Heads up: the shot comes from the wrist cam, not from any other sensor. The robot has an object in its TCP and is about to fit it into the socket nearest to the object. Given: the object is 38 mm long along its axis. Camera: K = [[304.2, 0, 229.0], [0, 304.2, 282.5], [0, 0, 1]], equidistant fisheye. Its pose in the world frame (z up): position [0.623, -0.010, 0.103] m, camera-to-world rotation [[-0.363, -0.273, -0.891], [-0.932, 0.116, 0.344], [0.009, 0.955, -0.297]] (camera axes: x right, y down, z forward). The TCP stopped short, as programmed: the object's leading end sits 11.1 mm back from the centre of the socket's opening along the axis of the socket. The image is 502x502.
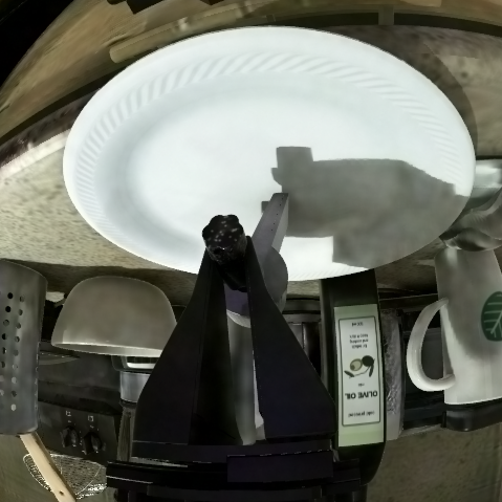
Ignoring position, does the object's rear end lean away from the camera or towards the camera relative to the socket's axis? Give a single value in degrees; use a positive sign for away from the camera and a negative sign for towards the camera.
+6.1

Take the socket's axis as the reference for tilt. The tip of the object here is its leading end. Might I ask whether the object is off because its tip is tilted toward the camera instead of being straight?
Yes

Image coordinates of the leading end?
(238, 274)

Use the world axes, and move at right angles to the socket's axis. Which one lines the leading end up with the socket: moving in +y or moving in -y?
-y

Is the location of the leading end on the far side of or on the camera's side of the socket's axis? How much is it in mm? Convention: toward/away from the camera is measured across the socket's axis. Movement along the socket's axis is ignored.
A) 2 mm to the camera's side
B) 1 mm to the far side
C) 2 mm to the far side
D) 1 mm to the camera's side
A

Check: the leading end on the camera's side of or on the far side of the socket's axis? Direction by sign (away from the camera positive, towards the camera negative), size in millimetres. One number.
-2

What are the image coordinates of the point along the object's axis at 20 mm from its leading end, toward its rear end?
(230, 254)

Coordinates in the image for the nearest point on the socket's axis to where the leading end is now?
(245, 268)

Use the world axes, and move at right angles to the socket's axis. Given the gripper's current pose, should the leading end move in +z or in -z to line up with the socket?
-z

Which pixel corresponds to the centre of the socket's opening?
(248, 276)

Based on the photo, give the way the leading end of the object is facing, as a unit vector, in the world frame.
[-0.98, 0.19, 0.10]

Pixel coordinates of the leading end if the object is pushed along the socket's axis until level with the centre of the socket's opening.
(240, 281)

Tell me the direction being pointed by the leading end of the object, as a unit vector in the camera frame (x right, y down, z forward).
[0.18, 0.39, 0.90]

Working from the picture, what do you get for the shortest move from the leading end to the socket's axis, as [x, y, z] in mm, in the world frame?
[-0.8, -3.6, -2.8]

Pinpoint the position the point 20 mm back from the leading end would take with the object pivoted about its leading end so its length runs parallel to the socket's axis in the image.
(231, 259)
